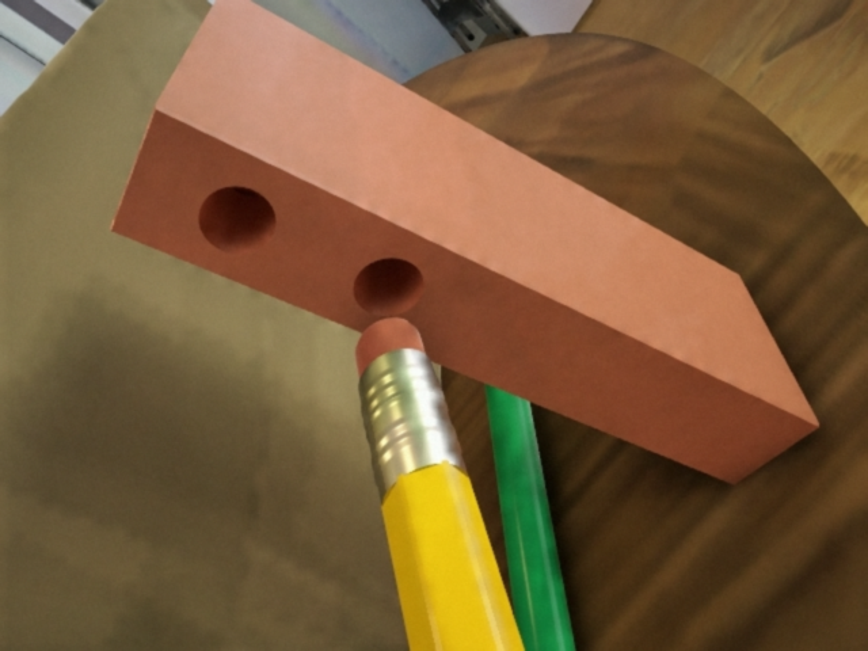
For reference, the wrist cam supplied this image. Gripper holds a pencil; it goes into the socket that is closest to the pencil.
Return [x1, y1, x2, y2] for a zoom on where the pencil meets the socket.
[90, 150, 530, 590]
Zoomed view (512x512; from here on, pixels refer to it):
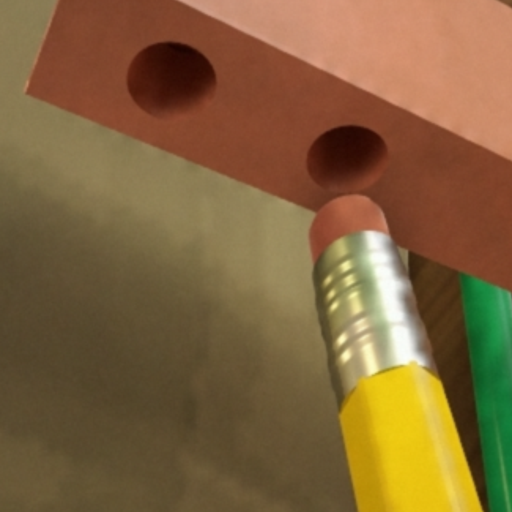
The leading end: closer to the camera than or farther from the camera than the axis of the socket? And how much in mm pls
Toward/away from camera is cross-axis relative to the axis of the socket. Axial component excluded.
2.6 mm closer
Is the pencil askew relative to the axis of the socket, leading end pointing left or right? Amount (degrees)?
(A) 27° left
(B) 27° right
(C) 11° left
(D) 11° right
C
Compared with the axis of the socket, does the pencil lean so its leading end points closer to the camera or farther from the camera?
Farther
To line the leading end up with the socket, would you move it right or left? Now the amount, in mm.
0.1 mm right
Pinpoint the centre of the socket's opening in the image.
[347, 160]
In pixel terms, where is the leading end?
[343, 220]
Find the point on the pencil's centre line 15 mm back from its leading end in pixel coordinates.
[380, 360]
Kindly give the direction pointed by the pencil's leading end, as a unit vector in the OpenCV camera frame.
[-0.22, -0.63, 0.74]
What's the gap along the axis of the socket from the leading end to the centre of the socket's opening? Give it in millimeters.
11.1 mm
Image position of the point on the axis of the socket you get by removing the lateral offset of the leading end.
[344, 243]
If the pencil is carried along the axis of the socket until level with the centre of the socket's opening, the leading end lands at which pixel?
[346, 138]
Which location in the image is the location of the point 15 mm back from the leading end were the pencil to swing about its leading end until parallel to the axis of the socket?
[338, 369]
